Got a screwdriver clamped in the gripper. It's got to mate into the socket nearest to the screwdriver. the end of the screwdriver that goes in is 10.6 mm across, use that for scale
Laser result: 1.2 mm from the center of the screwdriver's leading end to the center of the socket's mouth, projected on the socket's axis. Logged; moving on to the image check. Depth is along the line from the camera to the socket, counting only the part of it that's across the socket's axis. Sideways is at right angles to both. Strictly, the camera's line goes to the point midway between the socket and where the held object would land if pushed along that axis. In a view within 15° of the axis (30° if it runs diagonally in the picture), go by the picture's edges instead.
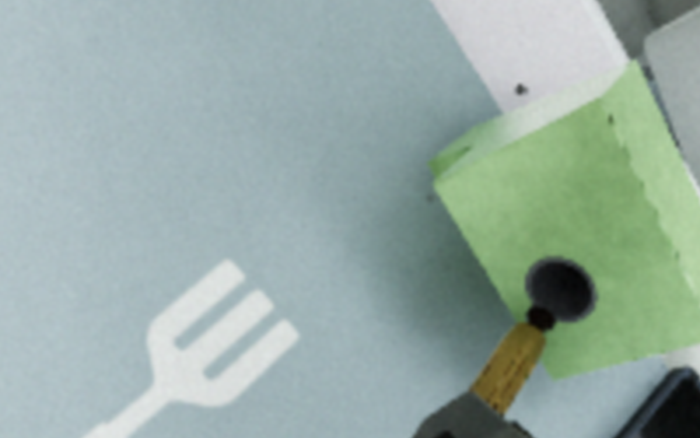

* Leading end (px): (542, 316)
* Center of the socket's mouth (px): (560, 290)
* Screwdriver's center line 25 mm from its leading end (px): (494, 389)
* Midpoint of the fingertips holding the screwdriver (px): (471, 423)
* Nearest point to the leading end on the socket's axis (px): (558, 293)
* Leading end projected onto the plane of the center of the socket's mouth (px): (544, 313)

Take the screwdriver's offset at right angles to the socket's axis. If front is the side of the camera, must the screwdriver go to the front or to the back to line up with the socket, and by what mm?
To the front, 9 mm.

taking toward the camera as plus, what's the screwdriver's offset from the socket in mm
-9 mm

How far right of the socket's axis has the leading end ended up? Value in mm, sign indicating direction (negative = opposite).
0

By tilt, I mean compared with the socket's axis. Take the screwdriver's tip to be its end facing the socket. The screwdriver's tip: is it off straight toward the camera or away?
Toward, by 18°.

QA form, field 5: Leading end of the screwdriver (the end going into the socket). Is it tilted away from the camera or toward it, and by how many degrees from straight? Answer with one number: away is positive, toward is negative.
-18°
